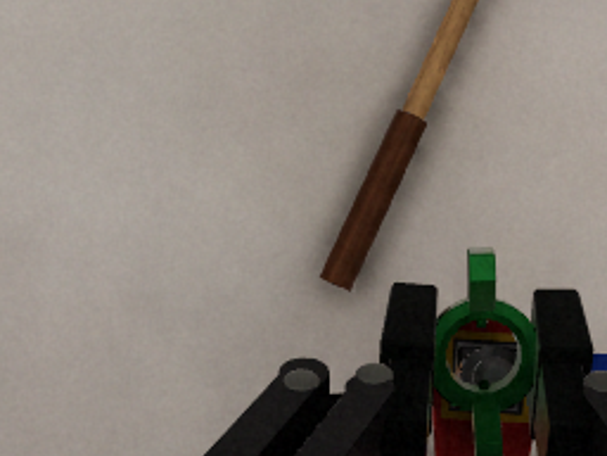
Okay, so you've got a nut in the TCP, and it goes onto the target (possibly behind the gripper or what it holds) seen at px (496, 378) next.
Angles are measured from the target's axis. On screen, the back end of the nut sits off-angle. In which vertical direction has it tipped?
Down

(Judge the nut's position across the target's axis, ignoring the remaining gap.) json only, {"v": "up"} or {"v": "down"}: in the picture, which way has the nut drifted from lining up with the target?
{"v": "up"}

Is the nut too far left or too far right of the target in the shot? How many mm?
Left, 2.6 mm

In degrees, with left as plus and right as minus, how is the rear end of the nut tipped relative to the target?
+4°

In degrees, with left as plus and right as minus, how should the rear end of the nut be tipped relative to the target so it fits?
-4°

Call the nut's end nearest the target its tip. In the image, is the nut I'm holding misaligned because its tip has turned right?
Yes
